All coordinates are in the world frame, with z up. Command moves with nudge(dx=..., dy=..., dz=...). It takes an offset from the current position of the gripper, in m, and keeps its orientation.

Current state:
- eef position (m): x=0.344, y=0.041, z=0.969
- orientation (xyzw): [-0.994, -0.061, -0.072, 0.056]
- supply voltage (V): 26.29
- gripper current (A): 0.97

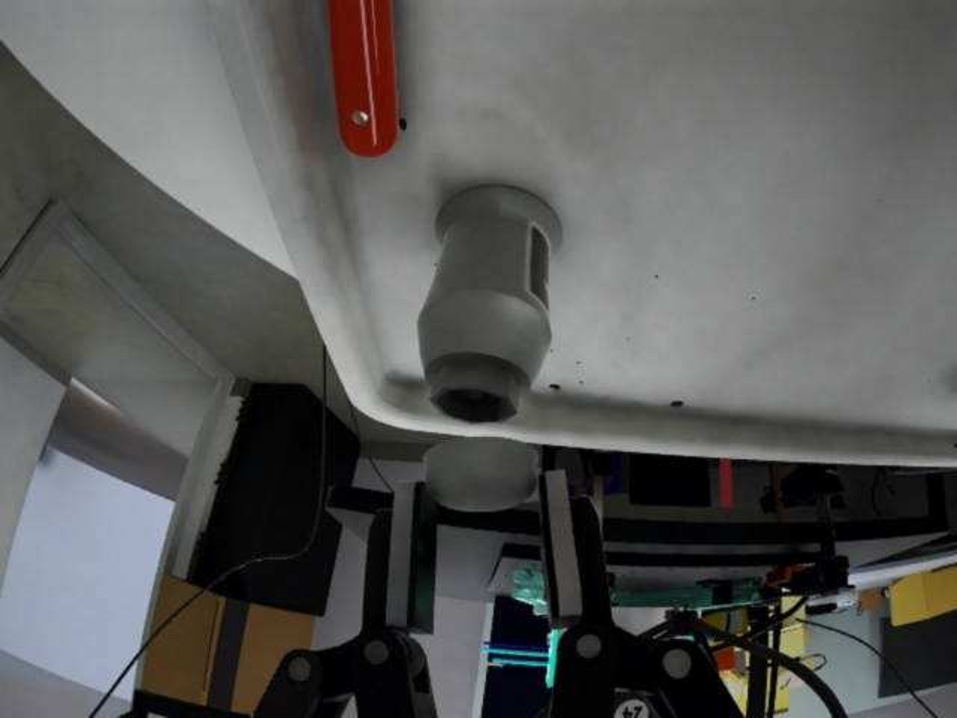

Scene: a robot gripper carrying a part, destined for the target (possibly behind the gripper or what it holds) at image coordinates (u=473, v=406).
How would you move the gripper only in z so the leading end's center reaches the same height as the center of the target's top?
nudge(dx=0.000, dy=0.000, dz=-0.015)
